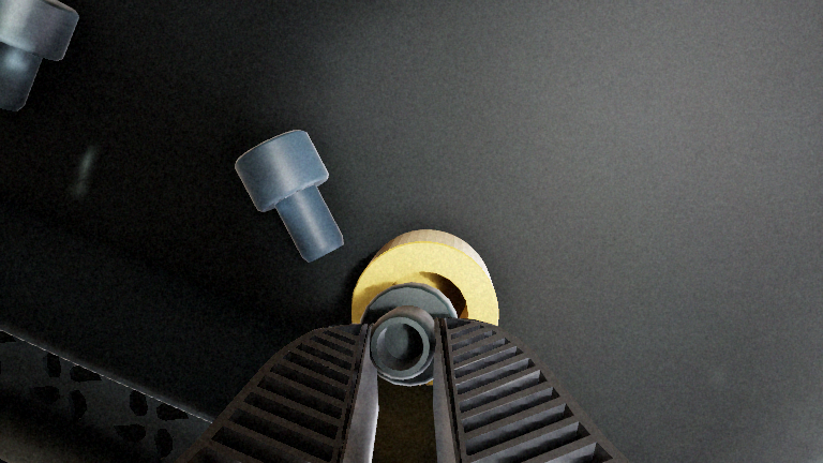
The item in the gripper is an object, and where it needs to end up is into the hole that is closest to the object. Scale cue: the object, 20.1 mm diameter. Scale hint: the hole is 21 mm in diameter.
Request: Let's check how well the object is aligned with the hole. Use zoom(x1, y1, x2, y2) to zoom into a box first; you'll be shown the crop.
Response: zoom(260, 170, 520, 430)
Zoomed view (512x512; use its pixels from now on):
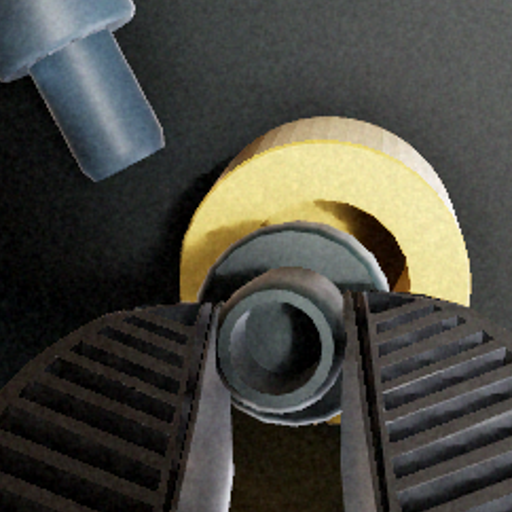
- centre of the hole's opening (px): [322, 285]
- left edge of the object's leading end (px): [213, 293]
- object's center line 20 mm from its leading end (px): [286, 332]
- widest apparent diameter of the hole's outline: 176 px
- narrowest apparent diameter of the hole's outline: 168 px
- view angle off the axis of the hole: 16°
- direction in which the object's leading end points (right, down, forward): [0.07, 0.06, 1.00]
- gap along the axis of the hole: 10 mm
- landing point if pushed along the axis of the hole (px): [306, 286]
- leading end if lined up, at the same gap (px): [318, 309]

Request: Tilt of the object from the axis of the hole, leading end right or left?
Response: right

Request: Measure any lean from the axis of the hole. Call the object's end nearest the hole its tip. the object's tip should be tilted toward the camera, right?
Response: yes
